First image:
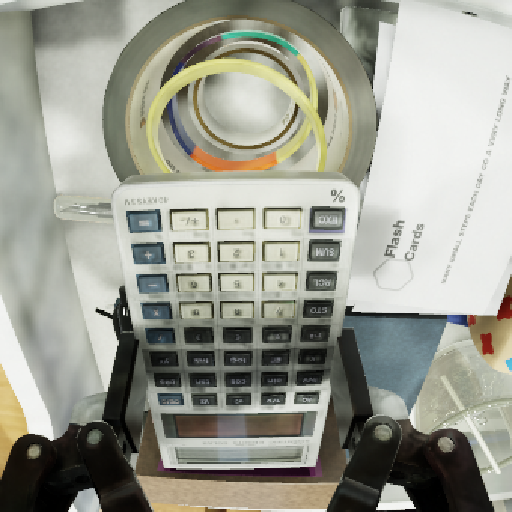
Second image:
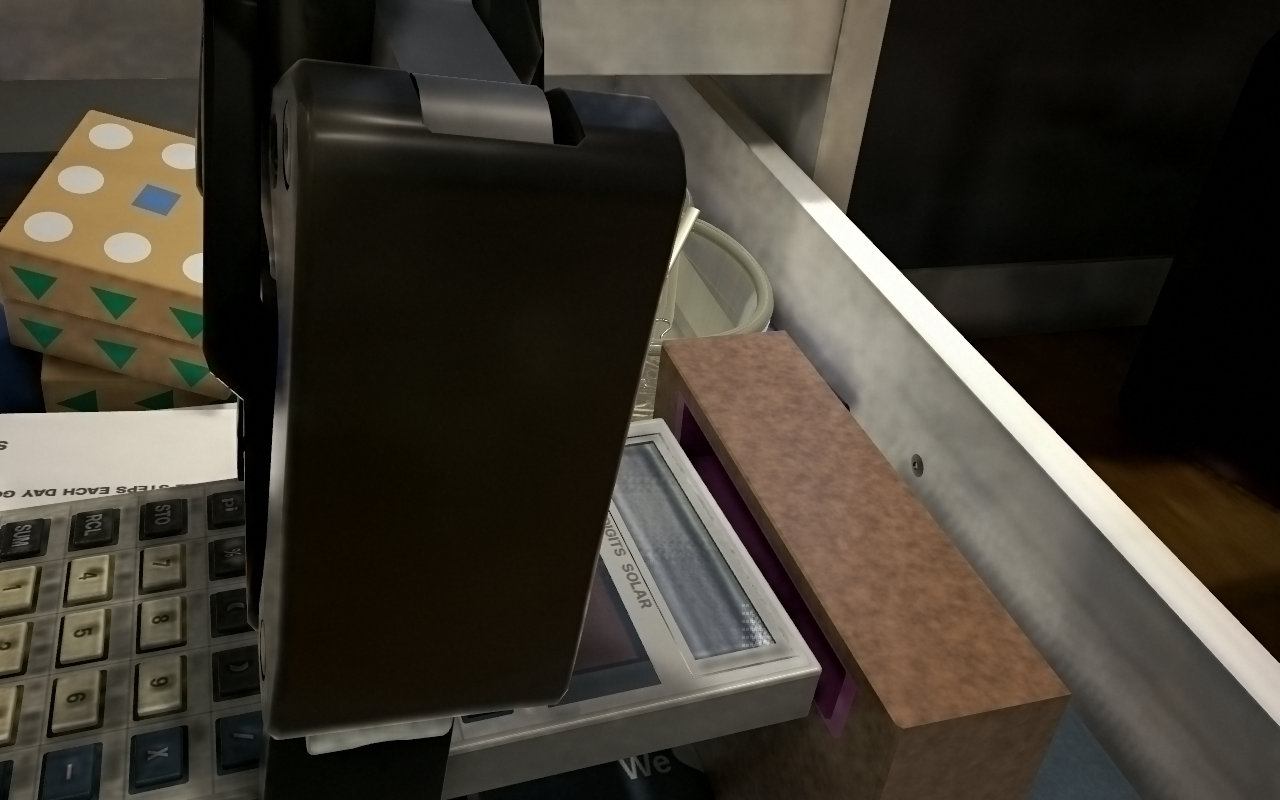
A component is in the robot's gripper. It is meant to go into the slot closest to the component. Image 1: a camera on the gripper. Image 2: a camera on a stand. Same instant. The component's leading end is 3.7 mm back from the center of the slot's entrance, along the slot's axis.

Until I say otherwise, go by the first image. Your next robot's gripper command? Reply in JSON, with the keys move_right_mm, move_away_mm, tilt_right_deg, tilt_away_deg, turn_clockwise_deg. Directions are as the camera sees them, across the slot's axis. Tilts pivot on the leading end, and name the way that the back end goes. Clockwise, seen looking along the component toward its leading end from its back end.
{"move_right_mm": 0.2, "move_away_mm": -0.2, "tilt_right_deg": 1, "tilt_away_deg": -2, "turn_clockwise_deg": 3}
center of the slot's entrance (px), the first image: (240, 464)
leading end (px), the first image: (239, 459)
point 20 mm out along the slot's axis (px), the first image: (240, 440)
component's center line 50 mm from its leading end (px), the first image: (238, 386)
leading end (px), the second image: (729, 549)
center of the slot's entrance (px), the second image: (748, 545)
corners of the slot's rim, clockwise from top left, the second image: (684, 402), (845, 671), (830, 727), (677, 453)
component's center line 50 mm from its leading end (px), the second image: (439, 602)
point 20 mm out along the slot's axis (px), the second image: (639, 561)
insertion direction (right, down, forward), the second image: [0.95, -0.09, 0.30]
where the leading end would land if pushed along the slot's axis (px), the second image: (748, 547)
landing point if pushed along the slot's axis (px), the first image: (239, 463)
